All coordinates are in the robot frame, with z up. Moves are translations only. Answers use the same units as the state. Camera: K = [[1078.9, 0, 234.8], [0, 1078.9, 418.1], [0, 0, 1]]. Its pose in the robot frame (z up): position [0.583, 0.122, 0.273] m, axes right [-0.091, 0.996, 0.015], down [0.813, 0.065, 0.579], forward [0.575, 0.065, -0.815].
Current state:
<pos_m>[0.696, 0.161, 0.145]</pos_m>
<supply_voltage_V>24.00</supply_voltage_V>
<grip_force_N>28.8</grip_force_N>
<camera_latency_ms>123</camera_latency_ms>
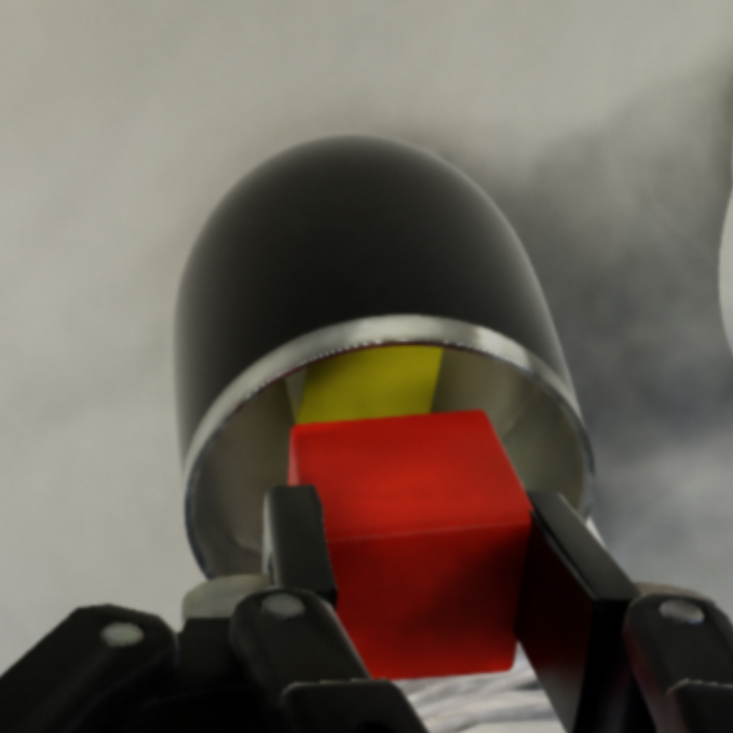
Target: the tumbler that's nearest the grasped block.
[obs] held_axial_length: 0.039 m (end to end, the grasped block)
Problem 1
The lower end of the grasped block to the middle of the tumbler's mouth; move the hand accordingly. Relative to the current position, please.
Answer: [0.011, 0.004, -0.005]
